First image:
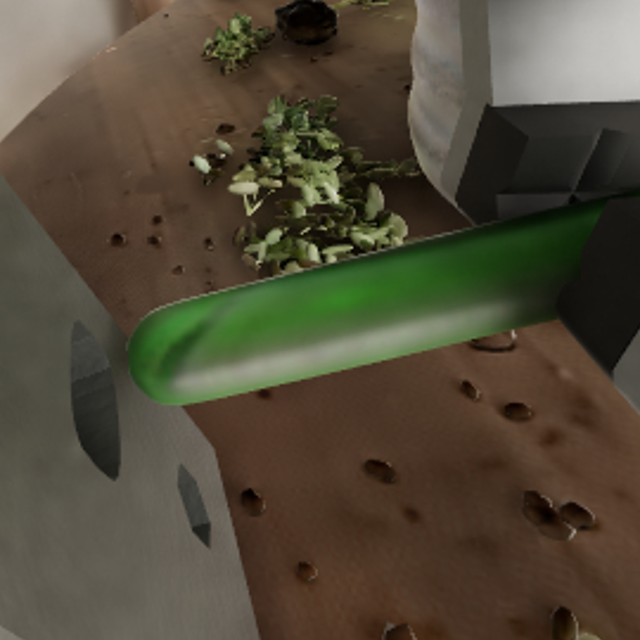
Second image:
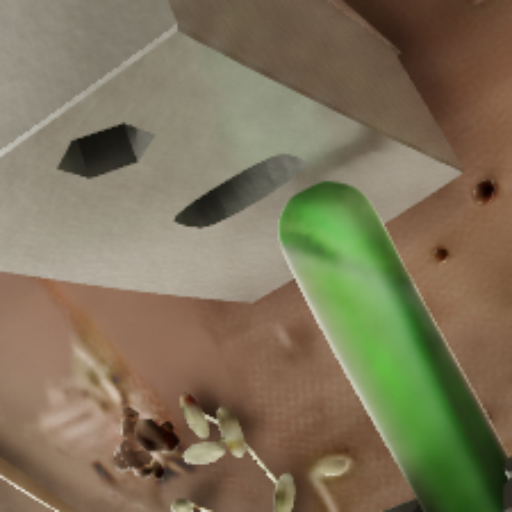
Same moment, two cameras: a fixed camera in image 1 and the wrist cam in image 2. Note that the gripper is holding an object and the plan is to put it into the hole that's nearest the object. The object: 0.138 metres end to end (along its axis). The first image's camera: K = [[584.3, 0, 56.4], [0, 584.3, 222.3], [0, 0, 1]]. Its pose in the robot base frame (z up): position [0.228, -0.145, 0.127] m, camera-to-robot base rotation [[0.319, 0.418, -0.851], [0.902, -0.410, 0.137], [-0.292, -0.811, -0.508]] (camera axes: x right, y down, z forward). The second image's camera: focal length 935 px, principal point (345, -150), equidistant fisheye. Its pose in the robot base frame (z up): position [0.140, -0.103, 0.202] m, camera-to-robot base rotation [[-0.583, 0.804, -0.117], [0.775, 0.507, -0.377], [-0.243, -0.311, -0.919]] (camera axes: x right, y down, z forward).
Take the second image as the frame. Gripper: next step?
Tilt the object's rear end 8.5° to the near side, pivoting on its leading end. Move the object 9 mm left and 2 mm to the near side. Then guide it straight in.
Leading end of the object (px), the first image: (131, 362)
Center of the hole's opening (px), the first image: (95, 394)
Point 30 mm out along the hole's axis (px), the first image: (325, 307)
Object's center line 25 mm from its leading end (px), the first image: (311, 321)
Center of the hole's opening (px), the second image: (240, 192)
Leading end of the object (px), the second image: (308, 189)
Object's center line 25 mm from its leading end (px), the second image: (382, 336)
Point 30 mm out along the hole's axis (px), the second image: (325, 370)
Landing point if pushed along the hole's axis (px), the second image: (300, 172)
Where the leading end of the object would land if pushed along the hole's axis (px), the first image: (111, 370)

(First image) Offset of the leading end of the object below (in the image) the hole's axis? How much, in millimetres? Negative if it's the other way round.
-2
